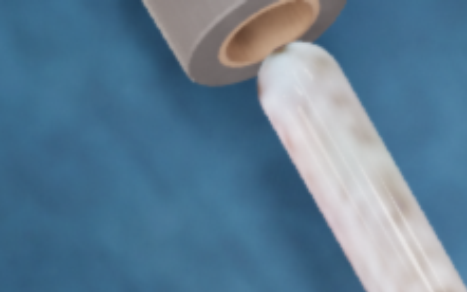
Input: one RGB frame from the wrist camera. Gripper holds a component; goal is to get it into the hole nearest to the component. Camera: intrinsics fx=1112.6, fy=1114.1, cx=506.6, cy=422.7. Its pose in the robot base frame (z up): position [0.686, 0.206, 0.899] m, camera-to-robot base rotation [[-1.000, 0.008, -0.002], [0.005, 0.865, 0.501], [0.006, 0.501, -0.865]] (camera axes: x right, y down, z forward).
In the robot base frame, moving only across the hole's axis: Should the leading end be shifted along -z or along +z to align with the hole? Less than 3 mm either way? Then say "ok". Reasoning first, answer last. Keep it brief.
Move right ≈ 0.1 mm, along [-0.86, -0.44, -0.26]
Move farther from the camera ≈ -2.8 mm, along [0.01, 0.49, -0.87]
z: 0.1 × -0.26 + -2.8 × -0.87 = 2.4 mm
Answer: ok

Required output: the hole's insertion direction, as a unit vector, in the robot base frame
[0.51, -0.75, -0.42]

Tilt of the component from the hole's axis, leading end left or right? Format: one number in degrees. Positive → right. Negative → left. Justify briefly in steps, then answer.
Leading end at (280, 50)
30 mm back along its center line: (364, 198)
If it were straight, that would be at (369, 198)
The difference has a component of 4.5 px left
At about 5.75 px/mm, that's 4.5 / 5.75 = 0.8 mm
Its tail end leans asin(0.8 / 30) = 2° that way, so its leading end points right
Answer: 2

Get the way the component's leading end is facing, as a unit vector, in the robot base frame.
[0.49, -0.72, -0.49]

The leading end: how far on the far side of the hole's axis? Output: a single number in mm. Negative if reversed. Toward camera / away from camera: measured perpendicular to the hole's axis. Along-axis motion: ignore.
2.8

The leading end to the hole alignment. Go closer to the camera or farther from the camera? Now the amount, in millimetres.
Closer, 2.8 mm
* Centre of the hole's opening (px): (269, 32)
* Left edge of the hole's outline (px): (226, 58)
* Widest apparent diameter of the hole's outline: 100 px
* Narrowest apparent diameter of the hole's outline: 39 px
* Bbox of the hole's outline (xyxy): [225, 0, 313, 62]
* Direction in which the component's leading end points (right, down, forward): [-0.49, -0.87, 0.06]
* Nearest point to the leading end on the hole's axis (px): (277, 45)
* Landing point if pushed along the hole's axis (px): (272, 37)
